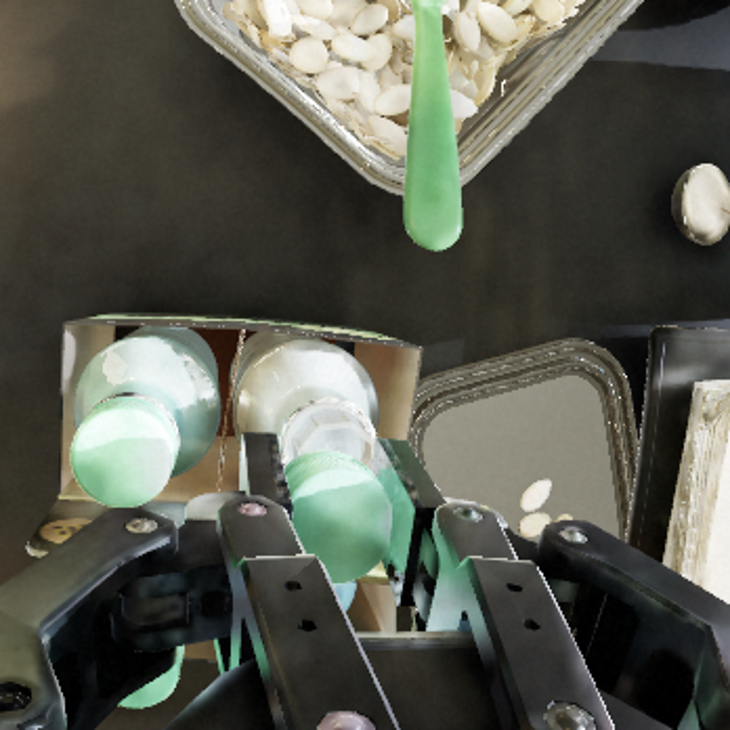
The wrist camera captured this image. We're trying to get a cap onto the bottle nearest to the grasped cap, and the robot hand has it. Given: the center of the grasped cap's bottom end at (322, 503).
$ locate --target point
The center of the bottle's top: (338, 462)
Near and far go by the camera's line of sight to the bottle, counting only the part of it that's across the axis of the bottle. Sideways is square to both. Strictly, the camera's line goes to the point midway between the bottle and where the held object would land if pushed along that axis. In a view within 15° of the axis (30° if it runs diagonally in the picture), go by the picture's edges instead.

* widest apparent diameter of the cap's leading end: 110 px
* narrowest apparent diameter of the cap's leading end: 105 px
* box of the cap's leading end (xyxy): [267, 449, 375, 555]
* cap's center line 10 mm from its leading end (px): (329, 516)
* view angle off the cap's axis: 18°
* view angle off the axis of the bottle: 17°
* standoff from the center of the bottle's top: 16.2 mm
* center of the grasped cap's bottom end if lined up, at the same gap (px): (349, 479)
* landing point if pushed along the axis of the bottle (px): (313, 484)
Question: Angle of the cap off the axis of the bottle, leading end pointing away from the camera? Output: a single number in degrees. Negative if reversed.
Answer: 1
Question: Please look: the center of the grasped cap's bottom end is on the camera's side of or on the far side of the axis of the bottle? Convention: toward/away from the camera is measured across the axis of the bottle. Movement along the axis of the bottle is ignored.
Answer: far side
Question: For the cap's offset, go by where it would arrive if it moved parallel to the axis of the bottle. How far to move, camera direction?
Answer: 1.8 mm toward the camera.
